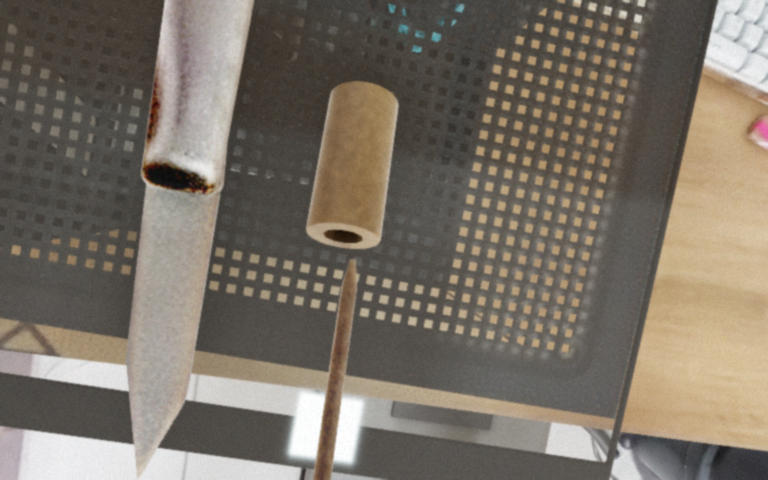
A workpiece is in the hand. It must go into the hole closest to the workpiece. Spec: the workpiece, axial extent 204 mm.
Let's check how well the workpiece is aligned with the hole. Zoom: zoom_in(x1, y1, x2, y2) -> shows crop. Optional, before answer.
zoom_in(270, 220, 420, 370)
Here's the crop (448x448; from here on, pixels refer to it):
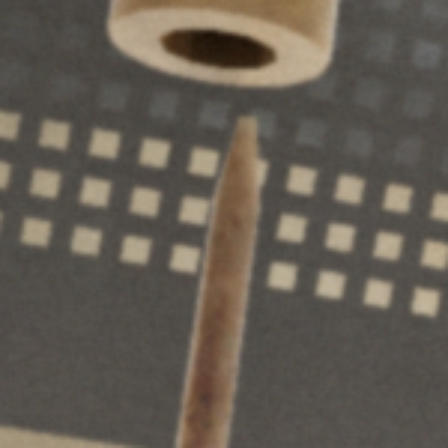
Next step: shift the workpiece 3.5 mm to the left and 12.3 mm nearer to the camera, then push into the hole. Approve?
No. Swing the workpiece's tail end 7 degrees further from the camera, pivoting on its leading end. Then make that move, and slide it straight in.
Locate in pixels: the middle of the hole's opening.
(218, 49)
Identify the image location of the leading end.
(248, 119)
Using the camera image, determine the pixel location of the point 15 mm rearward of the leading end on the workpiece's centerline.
(225, 274)
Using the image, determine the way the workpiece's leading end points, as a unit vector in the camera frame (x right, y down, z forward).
[0.11, -0.89, 0.44]
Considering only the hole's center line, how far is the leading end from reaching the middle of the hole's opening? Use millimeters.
2.1 mm
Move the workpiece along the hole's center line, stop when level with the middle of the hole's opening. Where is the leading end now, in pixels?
(251, 97)
